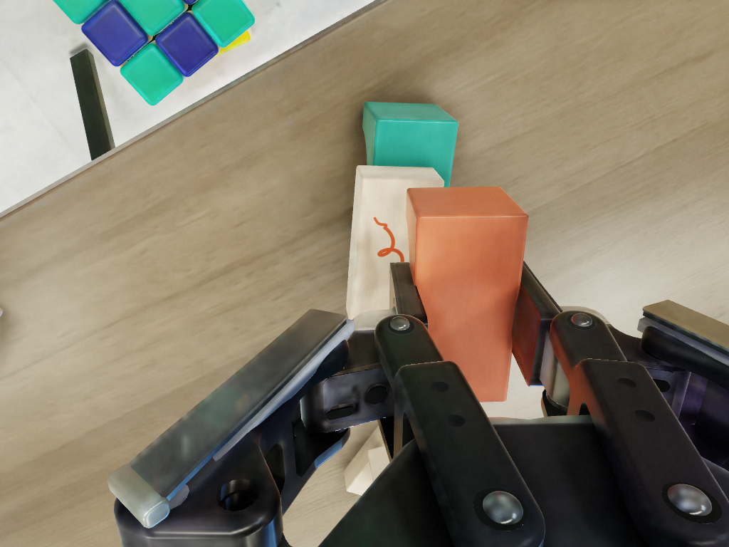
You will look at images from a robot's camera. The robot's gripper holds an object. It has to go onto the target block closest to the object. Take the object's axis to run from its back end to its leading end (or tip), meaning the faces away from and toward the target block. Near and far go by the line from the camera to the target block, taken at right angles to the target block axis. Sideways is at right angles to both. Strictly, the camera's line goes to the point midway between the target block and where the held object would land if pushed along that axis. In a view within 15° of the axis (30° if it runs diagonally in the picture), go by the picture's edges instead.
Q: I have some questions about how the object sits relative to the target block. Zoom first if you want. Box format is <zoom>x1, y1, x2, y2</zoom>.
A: <zoom>280, 110, 640, 470</zoom>
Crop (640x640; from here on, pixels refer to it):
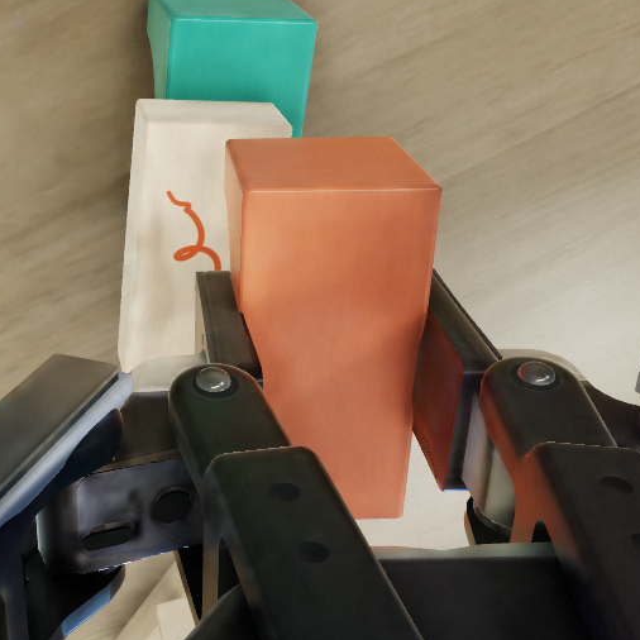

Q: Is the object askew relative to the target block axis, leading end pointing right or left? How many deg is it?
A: 4° right

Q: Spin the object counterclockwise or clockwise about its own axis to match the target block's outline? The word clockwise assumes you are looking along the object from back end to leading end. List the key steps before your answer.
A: Across its leading end, its midline runs from [220, 294] to [378, 291]
Matched to the target block, that would run from [221, 288] to [377, 297]
So it's rolled about 4° counterclockwise
Answer: clockwise

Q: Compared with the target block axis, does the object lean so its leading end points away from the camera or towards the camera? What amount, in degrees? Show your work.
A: Leading end at [299, 293]
20 mm back along its center line: [319, 340]
If it were straight, that would be at [333, 350]
The difference has a component of 14.0 px towards the camera
At about 4.71 px/mm, that's 14.0 / 4.71 = 3.0 mm
Its back end leans asin(3.0 / 20) = 9° that way, so its leading end points away from the camera
Answer: 9° away

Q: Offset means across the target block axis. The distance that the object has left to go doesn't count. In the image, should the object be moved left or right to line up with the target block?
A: Left

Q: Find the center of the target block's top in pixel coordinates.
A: [204, 266]

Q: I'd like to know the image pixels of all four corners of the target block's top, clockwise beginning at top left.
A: [145, 120], [296, 125], [253, 388], [123, 391]

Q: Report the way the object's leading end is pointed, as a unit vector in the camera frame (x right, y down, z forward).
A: [-0.02, -0.40, 0.92]

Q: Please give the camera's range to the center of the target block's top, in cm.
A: 19.5 cm

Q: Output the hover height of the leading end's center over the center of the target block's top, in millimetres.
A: 17.9

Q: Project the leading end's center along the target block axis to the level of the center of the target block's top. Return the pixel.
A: [274, 250]

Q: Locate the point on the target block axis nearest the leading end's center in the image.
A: [223, 310]
